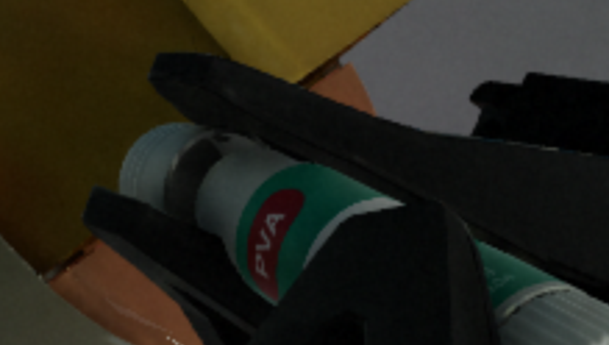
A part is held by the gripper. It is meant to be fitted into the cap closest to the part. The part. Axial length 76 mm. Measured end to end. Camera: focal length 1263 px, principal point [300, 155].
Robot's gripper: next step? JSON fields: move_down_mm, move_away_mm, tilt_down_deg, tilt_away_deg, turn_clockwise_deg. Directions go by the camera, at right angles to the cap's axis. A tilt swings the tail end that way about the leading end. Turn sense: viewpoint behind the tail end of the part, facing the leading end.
{"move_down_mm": -0.4, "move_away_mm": -1.6, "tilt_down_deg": -11, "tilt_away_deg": -7, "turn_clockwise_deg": 0}
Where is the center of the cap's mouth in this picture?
[224, 193]
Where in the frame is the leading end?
[241, 199]
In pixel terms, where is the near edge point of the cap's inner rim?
[168, 183]
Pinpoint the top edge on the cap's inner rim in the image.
[236, 134]
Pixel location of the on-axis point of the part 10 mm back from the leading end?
[275, 219]
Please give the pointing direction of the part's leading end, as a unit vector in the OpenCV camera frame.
[-0.51, -0.25, 0.82]
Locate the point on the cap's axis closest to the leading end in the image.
[232, 195]
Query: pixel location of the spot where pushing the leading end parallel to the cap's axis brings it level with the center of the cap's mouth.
[234, 198]
